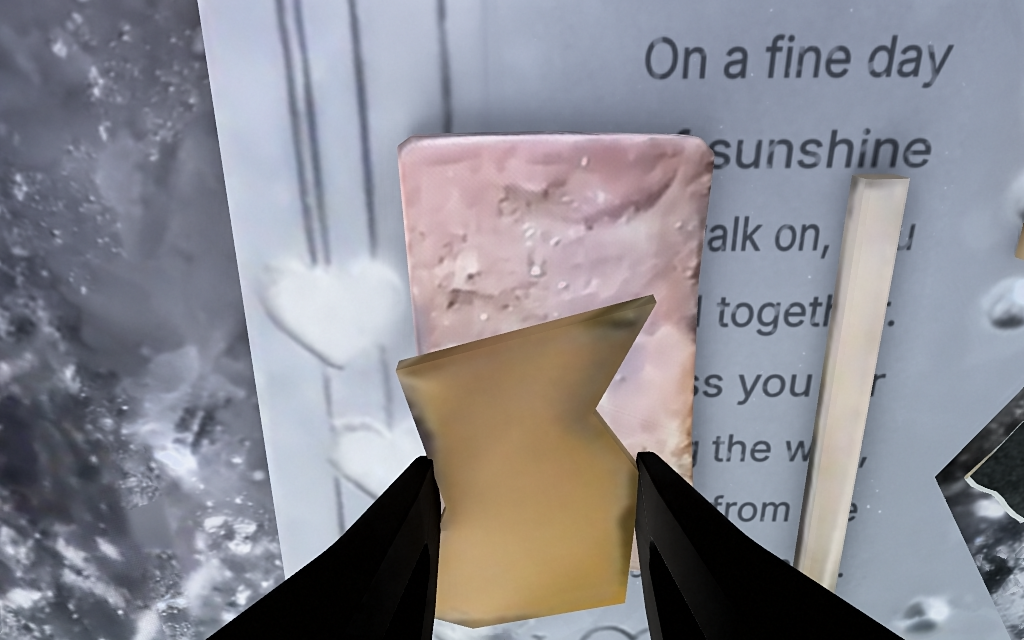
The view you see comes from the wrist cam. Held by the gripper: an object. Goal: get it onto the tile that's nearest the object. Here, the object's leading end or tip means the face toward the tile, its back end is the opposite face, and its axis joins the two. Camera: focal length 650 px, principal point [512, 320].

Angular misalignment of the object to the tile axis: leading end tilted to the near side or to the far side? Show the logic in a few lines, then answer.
If it were straight, the object would be seen about 34° from end-on
It's seen about 40° from end-on
Its back end leans 40 - 34 = 6° to the far side, so its leading end points to the near side
=> Near side

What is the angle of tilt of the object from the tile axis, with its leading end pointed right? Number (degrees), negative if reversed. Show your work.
Leading end at [516, 476]
10 mm back along its center line: [516, 517]
If it were straight, that would be at [516, 511]
The difference has a component of 0.8 px left
At about 6.13 px/mm, that's 0.8 / 6.13 = 0.1 mm
Its back end leans asin(0.1 / 10) = 1° that way, so its leading end points right
=> 1

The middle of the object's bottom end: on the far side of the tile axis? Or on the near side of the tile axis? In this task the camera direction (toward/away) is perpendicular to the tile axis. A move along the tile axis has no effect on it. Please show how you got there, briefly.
Leading end at [516, 476], tile at [561, 381]
Gap along the axis ≈ 39.3 mm
Pushed straight on, it lands at [517, 381]
Its miss has a component of 3.6 px to the near side
Scale that way ≈ 3.88 px/mm
Offset = 3.6 / 3.88 = 0.9 mm
=> Near side
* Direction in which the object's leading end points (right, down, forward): [0.01, -0.45, 0.89]
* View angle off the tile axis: 26 degrees
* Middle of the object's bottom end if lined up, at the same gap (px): [575, 477]
